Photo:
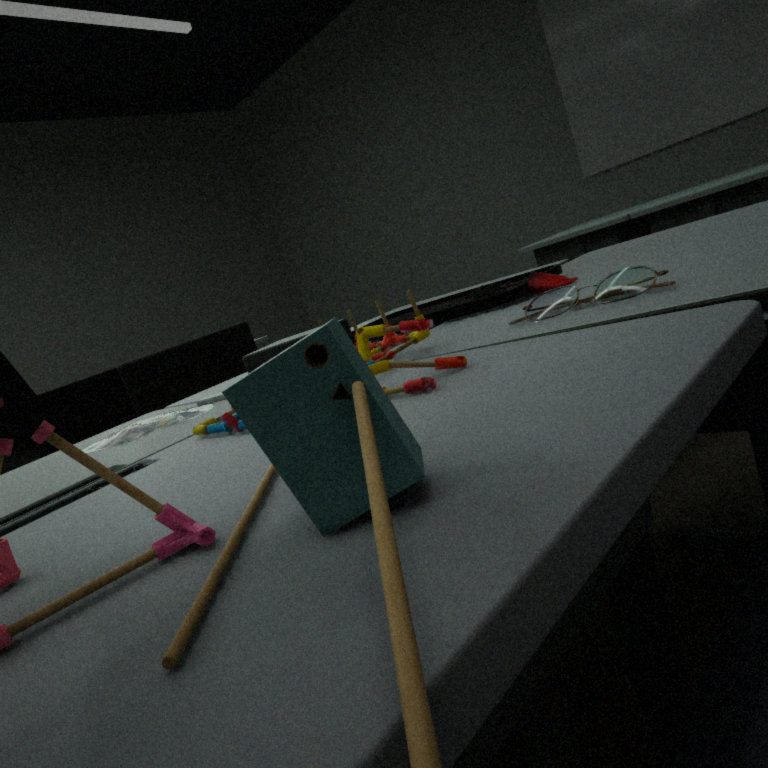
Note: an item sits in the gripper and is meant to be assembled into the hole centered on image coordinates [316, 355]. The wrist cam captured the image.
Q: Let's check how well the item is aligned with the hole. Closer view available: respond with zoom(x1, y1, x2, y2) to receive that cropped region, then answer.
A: zoom(260, 310, 460, 510)
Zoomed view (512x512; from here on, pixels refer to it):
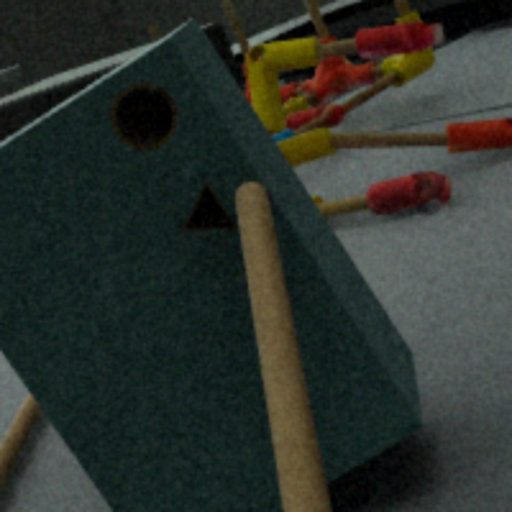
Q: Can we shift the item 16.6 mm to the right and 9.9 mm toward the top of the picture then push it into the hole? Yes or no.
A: No. That move goes the wrong way. Swing the item's tail end 8° to the left and 14° toward the top of the picture, pivoting on its leading end. Shift the item 16.6 mm to the left and 9.9 mm toward the top of the picture. Then slide it straight in.
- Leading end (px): (251, 195)
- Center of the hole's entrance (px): (144, 116)
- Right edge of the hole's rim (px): (173, 116)
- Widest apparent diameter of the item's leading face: 33 px
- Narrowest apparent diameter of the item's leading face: 29 px
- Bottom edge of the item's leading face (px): (251, 210)
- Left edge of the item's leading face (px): (234, 196)
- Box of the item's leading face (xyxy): [234, 180, 267, 210]
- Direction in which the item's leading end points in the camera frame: [-0.12, -0.42, 0.90]
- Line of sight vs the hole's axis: 11°
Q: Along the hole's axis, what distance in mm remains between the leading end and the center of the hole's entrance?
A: Unclear from nearly end-on: probably 0 to 15 mm. A side view would settle it.
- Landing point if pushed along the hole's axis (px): (255, 182)
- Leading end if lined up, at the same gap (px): (134, 127)
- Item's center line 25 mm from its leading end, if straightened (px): (239, 233)
